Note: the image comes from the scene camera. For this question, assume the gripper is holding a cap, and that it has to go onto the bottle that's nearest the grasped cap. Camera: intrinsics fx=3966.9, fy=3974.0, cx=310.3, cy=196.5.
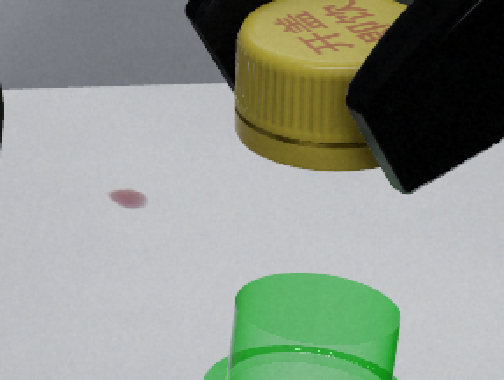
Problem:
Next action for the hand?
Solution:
Tilt the cap's tail end 5° right and 4° farther from the camera, pivoting on its bottom. Move the cap 0.0007 m right. Then push it straight on.

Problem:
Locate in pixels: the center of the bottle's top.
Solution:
(318, 308)

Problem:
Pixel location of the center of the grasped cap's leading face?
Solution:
(334, 127)

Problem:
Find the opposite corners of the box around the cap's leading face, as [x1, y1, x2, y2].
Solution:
[234, 85, 435, 172]

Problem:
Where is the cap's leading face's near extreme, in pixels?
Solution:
(330, 172)

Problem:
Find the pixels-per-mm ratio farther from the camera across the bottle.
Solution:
2.7

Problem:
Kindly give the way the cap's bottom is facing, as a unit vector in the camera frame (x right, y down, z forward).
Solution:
[-0.01, 0.90, 0.44]

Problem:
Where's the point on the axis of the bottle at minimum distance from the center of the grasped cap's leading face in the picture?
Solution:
(339, 129)

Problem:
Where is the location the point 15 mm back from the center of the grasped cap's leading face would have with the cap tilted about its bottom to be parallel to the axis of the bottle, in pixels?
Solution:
(345, 36)

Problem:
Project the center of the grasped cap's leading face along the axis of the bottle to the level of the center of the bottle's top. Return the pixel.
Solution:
(313, 306)
